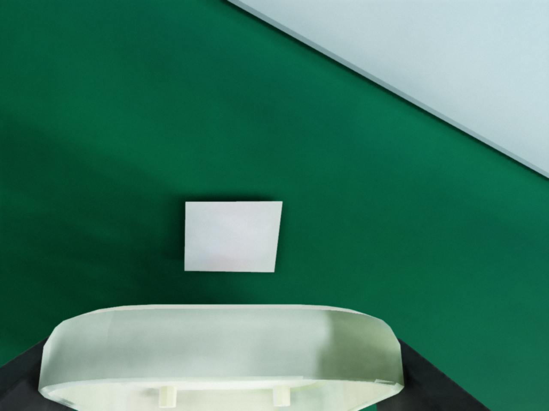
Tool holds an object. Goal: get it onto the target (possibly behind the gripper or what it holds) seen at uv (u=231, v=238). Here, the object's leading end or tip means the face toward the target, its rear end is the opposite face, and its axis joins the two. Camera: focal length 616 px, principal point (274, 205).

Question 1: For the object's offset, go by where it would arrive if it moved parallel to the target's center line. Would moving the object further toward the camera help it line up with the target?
Yes
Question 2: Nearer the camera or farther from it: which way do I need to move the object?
Nearer the camera.
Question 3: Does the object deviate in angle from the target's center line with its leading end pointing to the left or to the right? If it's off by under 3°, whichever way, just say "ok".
ok
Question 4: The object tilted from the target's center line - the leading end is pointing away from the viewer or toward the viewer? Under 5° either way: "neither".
toward
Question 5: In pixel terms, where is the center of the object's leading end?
(225, 356)
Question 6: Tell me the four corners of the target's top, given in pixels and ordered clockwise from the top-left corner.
(181, 200), (282, 202), (275, 273), (184, 271)
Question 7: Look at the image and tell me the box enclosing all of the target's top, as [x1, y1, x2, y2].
[181, 200, 282, 273]
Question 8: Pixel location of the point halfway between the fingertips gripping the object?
(227, 362)
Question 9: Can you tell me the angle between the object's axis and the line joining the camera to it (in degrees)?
81°
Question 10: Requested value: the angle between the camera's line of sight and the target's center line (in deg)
41°
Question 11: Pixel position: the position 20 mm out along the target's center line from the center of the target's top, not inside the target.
(229, 299)
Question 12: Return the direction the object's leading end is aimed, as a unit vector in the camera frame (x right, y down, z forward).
[-0.02, -0.92, 0.39]
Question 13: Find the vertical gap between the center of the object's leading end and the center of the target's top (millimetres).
29.7 mm
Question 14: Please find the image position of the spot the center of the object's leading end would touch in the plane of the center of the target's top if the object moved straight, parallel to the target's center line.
(228, 260)
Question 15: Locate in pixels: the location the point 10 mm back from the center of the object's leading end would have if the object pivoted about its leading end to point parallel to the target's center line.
(224, 397)
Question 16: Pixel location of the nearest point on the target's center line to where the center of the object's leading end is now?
(228, 334)
